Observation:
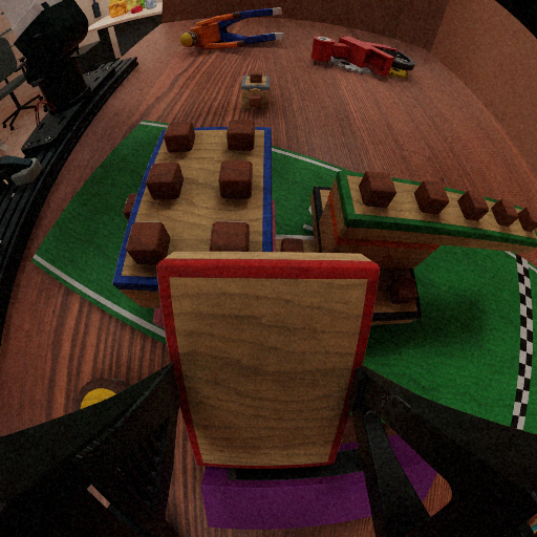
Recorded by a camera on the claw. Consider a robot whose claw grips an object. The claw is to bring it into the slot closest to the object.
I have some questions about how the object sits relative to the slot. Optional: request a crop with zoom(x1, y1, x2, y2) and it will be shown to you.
zoom(100, 207, 430, 537)
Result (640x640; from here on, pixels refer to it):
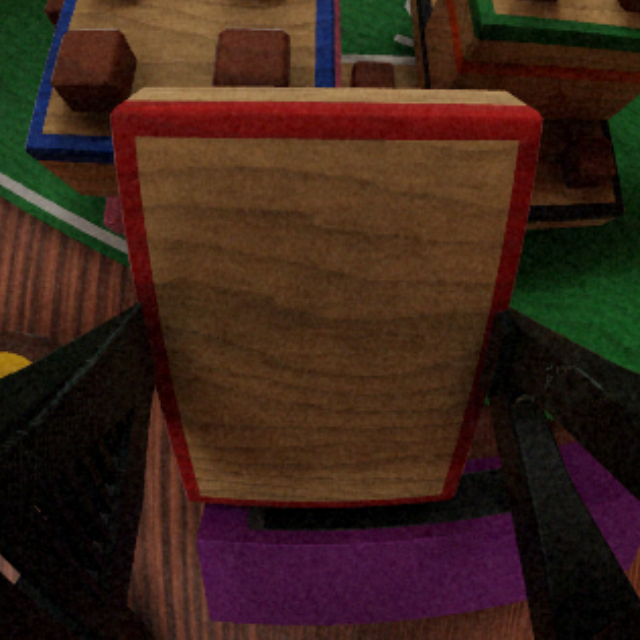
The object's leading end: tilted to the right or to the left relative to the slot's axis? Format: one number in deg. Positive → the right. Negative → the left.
-1
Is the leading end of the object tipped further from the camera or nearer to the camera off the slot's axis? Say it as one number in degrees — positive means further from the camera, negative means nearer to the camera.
16
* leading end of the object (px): (320, 483)
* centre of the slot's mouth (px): (395, 502)
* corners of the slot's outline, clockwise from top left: (263, 483), (508, 468), (531, 506), (259, 527)
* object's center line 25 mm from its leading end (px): (321, 422)
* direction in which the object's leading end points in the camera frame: [-0.02, 0.96, 0.28]
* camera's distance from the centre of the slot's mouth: 13.8 cm
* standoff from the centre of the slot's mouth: 4.0 mm
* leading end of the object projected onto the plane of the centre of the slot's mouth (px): (320, 495)
